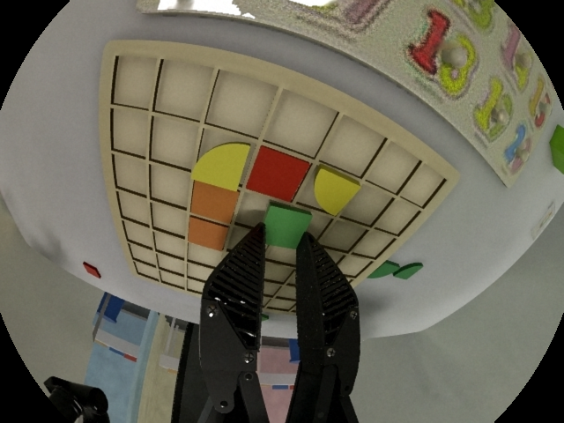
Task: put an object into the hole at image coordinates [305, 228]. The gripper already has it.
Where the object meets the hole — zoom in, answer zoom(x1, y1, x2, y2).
zoom(200, 120, 370, 290)
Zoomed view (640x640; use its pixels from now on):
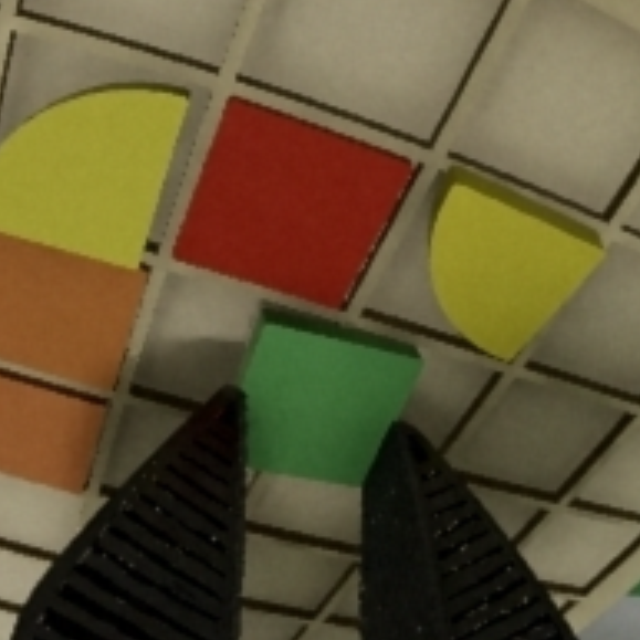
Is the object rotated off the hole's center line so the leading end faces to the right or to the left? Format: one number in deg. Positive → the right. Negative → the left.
-10
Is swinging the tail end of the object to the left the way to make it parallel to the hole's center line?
Yes
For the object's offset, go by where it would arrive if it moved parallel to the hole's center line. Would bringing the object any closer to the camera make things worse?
Yes
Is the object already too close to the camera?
Yes
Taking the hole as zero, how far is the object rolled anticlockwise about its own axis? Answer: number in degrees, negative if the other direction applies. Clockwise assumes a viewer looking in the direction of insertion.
0
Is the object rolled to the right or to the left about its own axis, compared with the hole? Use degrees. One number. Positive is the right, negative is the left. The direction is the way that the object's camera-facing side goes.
0
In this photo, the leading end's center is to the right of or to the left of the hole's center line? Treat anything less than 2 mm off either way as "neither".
Left
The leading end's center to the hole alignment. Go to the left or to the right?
Right
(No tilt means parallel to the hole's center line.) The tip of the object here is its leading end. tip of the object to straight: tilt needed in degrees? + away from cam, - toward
-8°
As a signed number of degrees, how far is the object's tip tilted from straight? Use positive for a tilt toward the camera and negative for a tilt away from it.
-8°
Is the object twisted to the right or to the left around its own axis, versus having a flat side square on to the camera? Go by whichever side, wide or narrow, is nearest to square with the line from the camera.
Right
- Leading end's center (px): (312, 395)
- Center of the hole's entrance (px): (395, 407)
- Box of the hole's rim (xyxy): [290, 325, 506, 475]
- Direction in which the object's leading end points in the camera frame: [-0.17, -0.51, 0.84]
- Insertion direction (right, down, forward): [0.00, -0.64, 0.77]
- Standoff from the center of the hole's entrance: 4.6 mm
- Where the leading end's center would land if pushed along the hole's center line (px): (312, 376)
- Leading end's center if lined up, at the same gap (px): (398, 426)
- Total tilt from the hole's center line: 13°
